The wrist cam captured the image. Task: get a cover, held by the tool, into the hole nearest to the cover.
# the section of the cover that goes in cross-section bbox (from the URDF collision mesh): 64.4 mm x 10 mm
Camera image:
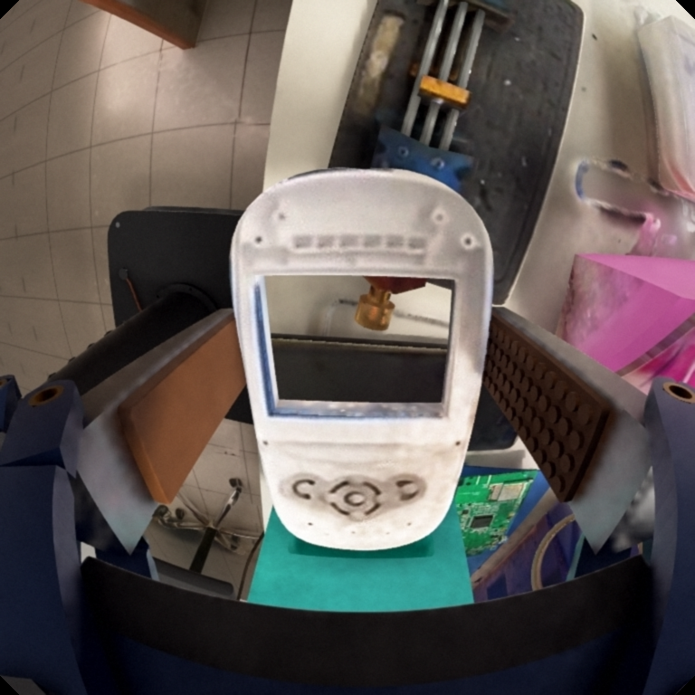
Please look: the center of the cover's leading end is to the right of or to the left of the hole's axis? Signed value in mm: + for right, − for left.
0.3
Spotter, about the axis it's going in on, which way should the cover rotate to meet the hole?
Clockwise
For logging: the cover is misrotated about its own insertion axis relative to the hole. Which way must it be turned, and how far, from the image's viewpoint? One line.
clockwise 2 degrees
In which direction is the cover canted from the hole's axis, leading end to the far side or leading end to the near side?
Near side
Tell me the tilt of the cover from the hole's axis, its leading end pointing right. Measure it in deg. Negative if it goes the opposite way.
-1
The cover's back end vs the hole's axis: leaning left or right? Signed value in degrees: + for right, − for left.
1
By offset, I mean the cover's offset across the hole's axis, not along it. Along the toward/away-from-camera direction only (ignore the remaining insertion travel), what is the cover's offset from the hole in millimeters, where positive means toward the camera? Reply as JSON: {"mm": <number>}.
{"mm": 7.4}
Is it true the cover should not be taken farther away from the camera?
No
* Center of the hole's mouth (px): (361, 546)
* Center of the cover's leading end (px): (361, 542)
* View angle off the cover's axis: 36°
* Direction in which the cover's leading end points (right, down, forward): [0.01, 0.94, 0.34]
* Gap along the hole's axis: 17.1 mm
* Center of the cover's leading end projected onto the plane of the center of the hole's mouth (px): (361, 560)
